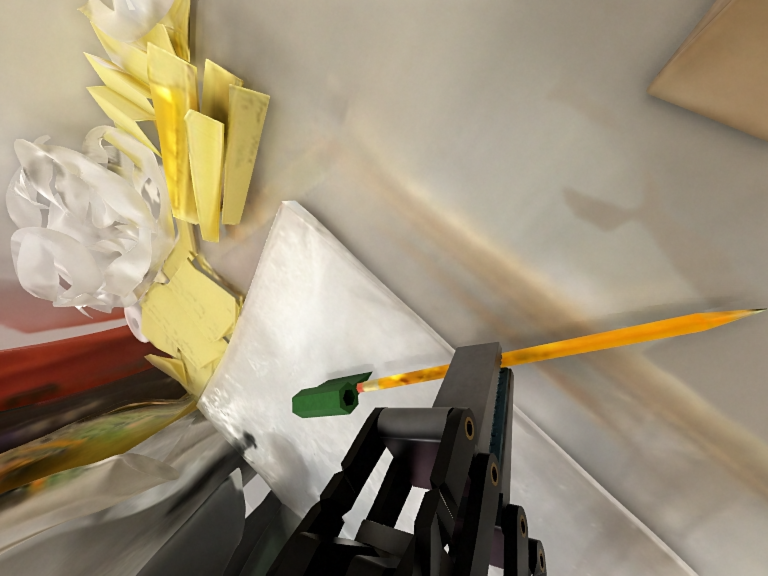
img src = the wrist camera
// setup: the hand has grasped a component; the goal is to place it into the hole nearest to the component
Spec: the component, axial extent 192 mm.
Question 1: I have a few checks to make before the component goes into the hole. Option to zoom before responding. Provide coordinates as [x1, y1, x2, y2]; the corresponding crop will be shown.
[320, 330, 420, 430]
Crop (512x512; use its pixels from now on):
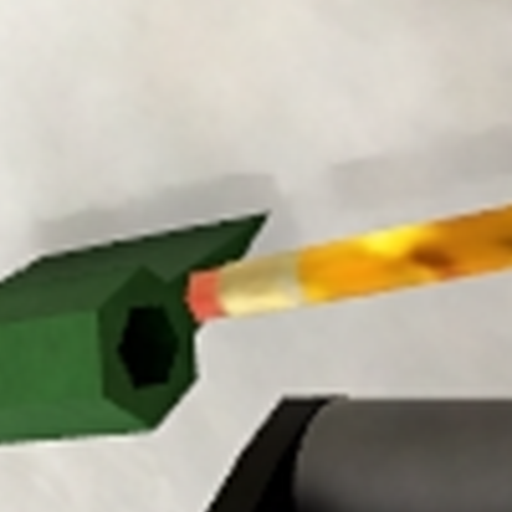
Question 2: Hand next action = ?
Swing the component's rear end 6° towards the camera, pivoting on its leading end. Shift the component 5 mm down in the image. Then guide it straight in.
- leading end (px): (196, 298)
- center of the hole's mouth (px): (149, 345)
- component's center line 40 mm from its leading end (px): (457, 247)
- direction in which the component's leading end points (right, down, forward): [-0.83, 0.32, 0.45]
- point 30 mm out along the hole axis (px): (320, 323)
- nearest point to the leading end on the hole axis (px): (201, 339)
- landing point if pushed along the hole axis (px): (145, 305)
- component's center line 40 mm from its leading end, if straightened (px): (442, 260)
